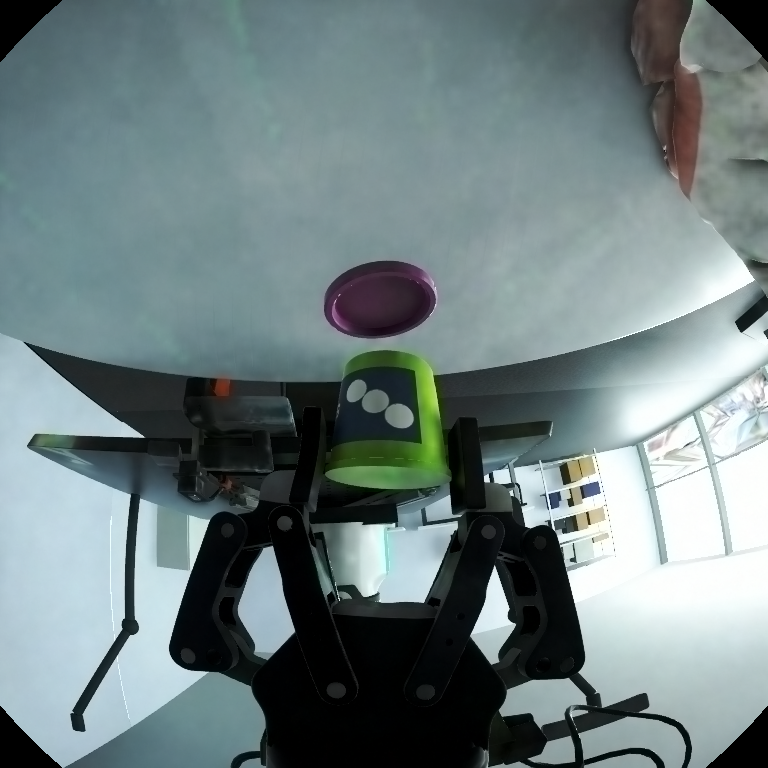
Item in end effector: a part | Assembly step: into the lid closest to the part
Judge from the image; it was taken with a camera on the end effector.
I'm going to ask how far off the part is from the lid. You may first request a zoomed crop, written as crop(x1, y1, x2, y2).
crop(220, 210, 530, 520)
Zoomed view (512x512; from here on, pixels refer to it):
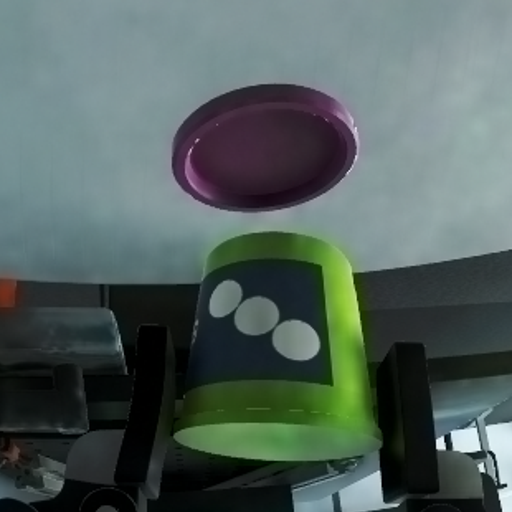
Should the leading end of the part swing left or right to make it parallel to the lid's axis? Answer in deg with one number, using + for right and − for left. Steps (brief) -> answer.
Leading end at (277, 266)
30 mm back along its center line: (273, 377)
If it were straight, that would be at (291, 377)
The difference has a component of 18.3 px left
At about 4.21 px/mm, that's 18.3 / 4.21 = 4.3 mm
Its rear end leans asin(4.3 / 30) = 8° that way, so its leading end points right
Answer: -8
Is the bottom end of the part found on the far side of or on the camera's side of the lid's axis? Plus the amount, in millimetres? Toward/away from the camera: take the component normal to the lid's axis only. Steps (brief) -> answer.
Leading end at (277, 266), lid at (266, 164)
Gap along the axis ≈ 26.4 mm
Pushed straight in, it lands at (267, 185)
Its miss has a component of 20.9 px away from the camera
Scale that way ≈ 2.19 px/mm
Offset = 20.9 / 2.19 = 9.5 mm
Answer: far side, 9.5 mm
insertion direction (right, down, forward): [-0.10, -0.89, 0.44]
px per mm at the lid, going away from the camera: 2.3
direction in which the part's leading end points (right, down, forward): [0.04, -0.89, 0.45]
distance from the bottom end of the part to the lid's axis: 9.5 mm
